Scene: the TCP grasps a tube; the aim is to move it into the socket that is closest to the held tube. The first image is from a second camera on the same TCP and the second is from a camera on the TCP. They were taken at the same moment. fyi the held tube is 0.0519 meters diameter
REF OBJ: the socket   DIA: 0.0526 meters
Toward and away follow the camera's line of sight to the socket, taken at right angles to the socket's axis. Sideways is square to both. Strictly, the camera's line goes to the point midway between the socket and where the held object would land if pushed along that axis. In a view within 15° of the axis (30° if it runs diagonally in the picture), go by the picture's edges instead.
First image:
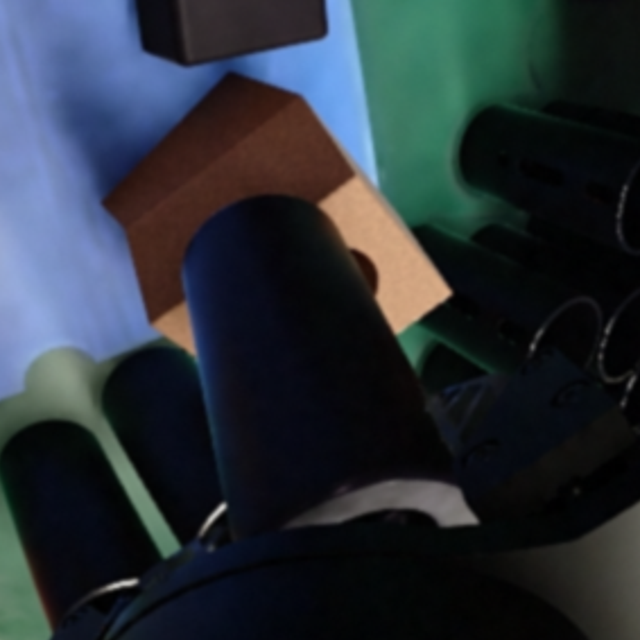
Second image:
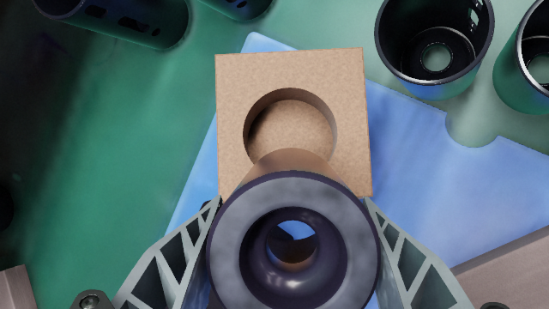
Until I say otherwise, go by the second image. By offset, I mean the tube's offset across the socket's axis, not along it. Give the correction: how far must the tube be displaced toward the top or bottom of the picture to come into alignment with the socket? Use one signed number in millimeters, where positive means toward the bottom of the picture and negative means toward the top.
-34.8 mm
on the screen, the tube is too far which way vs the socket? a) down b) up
a
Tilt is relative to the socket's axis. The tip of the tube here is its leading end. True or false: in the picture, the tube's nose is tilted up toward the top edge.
True
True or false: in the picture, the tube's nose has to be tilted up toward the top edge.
False
